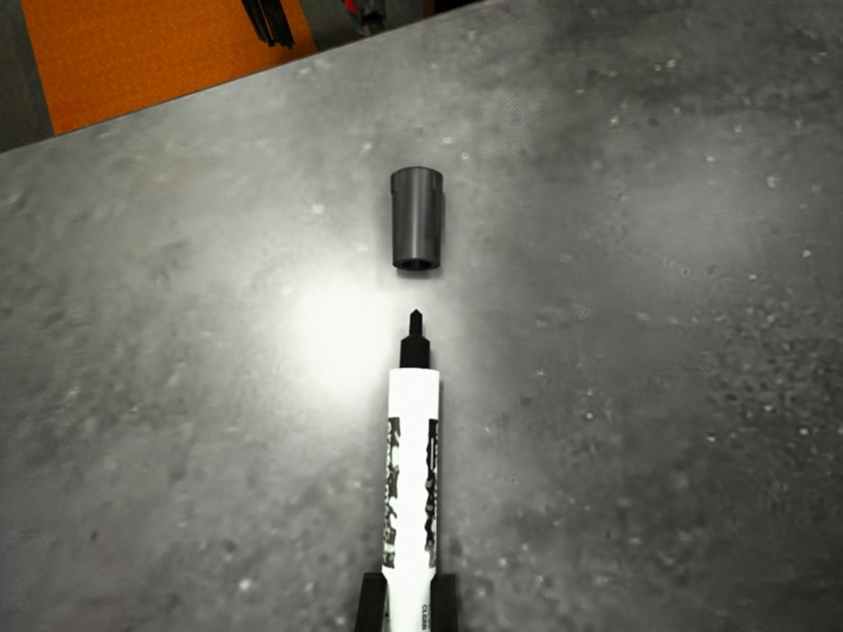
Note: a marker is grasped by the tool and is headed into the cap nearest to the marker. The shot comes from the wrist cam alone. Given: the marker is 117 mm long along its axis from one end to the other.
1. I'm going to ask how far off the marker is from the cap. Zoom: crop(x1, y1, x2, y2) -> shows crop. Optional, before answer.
crop(290, 240, 470, 420)
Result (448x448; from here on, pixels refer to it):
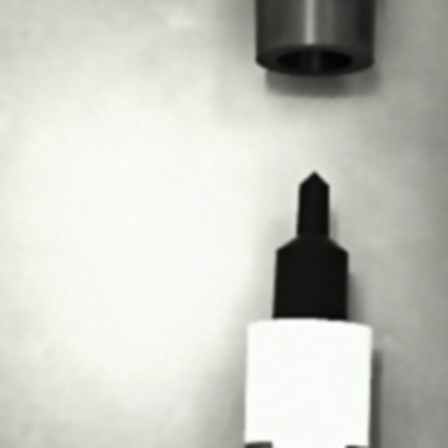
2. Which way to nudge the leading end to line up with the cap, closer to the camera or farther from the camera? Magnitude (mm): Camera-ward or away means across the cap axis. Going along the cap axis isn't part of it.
1.6 mm farther
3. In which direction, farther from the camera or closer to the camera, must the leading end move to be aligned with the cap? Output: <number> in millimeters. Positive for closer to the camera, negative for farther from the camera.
-1.6
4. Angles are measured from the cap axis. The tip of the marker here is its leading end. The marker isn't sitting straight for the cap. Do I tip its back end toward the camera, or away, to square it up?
Away
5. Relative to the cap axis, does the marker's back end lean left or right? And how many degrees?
1.1° left
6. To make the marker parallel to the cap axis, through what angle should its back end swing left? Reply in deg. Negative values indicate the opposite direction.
-1.1
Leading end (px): [314, 171]
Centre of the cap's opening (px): [314, 61]
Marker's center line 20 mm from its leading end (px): [310, 321]
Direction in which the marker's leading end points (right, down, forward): [0.03, -0.97, 0.24]
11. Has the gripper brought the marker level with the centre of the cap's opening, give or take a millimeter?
No
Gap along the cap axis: 15.5 mm
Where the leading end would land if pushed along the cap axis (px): [315, 57]
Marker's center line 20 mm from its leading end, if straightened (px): [313, 322]
